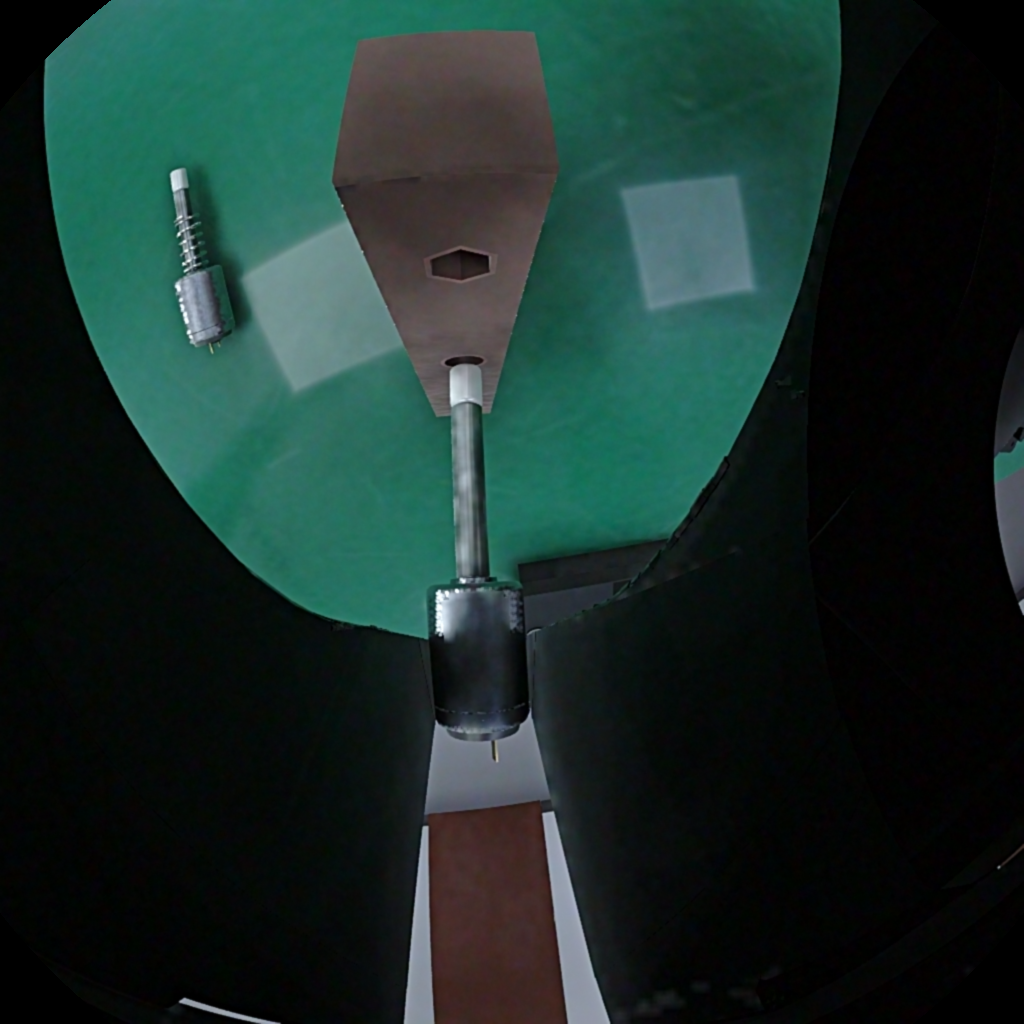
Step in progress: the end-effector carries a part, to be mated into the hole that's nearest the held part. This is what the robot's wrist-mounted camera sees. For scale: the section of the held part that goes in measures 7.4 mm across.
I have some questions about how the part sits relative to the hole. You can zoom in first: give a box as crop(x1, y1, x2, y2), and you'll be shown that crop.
crop(390, 290, 590, 490)
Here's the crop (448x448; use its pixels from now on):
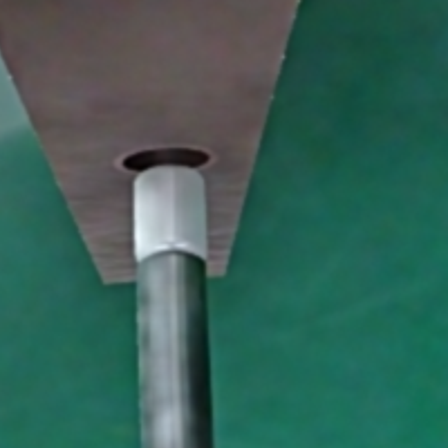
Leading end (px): (169, 177)
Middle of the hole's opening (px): (166, 160)
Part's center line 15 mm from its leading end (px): (172, 307)
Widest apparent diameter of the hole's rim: 88 px
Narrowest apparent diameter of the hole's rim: 24 px
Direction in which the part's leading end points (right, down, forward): [-0.06, -0.99, 0.15]
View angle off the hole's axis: 74°
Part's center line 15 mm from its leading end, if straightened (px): (177, 314)
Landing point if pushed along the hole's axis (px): (168, 152)
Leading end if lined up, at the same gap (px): (167, 184)
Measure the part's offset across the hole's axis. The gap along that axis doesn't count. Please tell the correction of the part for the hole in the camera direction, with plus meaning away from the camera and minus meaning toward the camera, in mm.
+3.1 mm
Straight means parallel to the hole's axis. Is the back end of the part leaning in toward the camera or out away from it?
toward
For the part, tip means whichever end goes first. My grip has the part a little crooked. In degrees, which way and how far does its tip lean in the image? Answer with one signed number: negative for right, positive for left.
-2°
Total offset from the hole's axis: 3.1 mm
